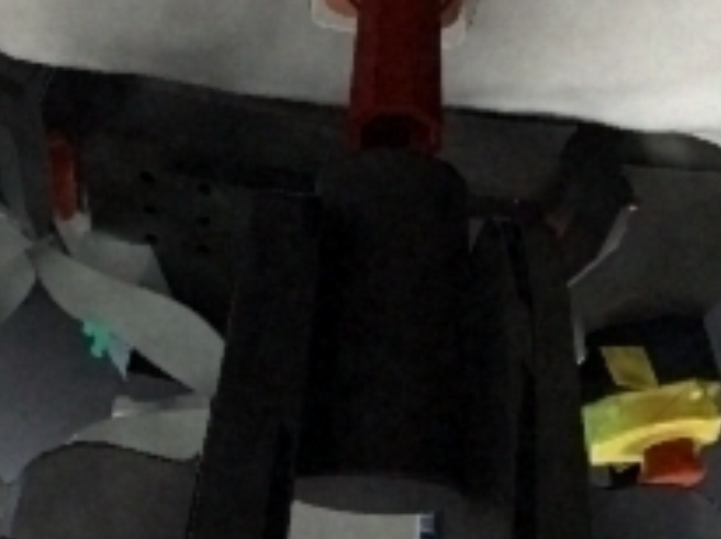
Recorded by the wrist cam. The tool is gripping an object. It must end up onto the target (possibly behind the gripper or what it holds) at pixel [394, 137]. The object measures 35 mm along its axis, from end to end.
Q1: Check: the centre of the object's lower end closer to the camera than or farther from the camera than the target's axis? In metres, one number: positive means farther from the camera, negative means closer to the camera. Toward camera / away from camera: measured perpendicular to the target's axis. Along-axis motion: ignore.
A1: -0.004
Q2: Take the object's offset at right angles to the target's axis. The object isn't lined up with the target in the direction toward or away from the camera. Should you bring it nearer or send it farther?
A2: Farther
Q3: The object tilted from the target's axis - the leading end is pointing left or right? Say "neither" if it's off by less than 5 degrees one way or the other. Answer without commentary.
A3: neither
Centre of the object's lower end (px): [392, 192]
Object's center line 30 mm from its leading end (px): [375, 451]
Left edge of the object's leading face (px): [316, 188]
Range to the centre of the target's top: 9.8 cm
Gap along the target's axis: 0.012 m
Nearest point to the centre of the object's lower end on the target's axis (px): [391, 214]
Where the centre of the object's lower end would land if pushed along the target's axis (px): [395, 114]
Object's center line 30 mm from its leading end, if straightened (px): [379, 449]
